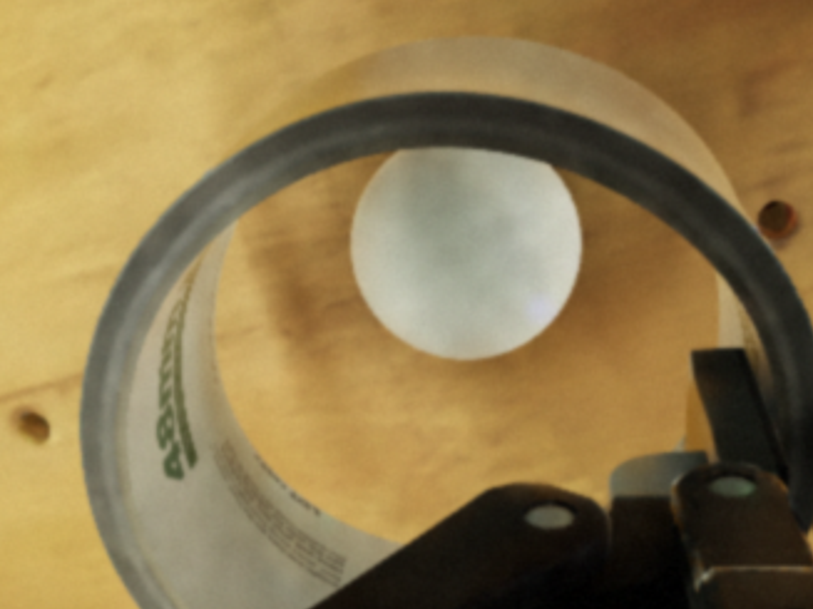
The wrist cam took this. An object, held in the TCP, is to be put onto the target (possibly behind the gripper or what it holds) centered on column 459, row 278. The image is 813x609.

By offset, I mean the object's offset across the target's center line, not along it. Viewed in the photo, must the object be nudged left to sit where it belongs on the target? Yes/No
Yes
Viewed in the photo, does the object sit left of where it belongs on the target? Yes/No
No
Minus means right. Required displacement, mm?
1.7 mm
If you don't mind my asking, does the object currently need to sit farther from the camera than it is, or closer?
closer
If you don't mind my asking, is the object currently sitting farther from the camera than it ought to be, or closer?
farther
